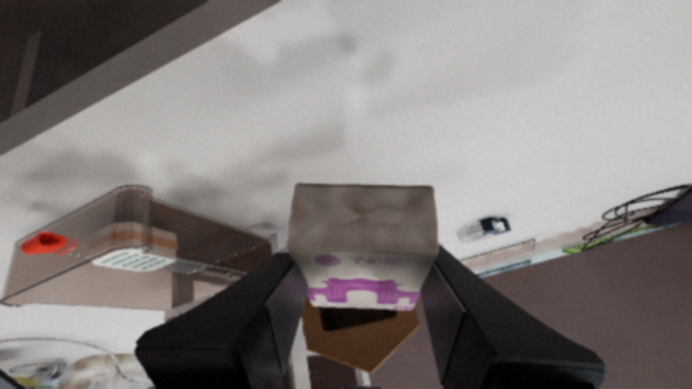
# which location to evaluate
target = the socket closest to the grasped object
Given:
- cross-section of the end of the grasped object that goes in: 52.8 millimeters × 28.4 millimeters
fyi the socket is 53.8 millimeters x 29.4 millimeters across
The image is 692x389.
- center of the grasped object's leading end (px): [362, 283]
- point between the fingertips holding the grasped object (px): [363, 239]
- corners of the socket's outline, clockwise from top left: [316, 291], [388, 275], [398, 316], [323, 333]
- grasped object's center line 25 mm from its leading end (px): [362, 266]
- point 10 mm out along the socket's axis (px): [355, 301]
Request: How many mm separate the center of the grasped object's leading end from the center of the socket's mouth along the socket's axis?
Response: Unclear when looking along the axis: roughly 69 to 98 mm. A look from the side would help.
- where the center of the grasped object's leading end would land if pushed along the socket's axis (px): [367, 305]
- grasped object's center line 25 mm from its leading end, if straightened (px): [360, 272]
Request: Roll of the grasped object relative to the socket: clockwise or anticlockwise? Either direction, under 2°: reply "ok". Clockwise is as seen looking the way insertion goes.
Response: clockwise
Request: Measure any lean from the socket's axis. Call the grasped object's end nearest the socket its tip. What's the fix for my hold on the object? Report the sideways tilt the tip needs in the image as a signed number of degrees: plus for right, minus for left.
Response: 2°
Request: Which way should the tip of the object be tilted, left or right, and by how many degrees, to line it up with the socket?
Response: Right, 2 degrees
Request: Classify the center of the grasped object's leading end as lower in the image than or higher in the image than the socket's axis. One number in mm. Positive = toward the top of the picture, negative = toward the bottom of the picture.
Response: -1.3
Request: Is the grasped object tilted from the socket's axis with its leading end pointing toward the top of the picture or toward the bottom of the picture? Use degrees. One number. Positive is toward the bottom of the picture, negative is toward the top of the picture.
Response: +6
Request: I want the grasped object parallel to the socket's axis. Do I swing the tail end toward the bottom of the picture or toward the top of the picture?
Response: down
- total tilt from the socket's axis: 7°
